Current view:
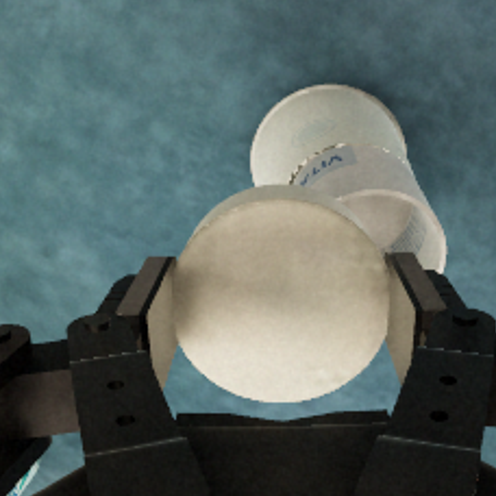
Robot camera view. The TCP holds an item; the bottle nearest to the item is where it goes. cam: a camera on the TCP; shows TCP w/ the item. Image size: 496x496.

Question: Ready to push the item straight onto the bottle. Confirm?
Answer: No. Tilt the item's tail end 9° away from the viewer, pivoting on its leading end. Move the item 0.0269 m to the right and 0.0142 m away from the viewer. Then guide it straight on.
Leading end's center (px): (280, 279)
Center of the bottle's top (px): (371, 260)
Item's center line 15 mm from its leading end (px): (280, 302)
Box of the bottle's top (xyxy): [294, 189, 446, 324]
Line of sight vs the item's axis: 22°
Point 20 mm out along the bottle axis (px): (382, 295)
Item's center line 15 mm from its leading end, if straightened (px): (282, 310)
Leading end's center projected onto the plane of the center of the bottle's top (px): (278, 238)
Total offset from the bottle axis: 0.0304 m
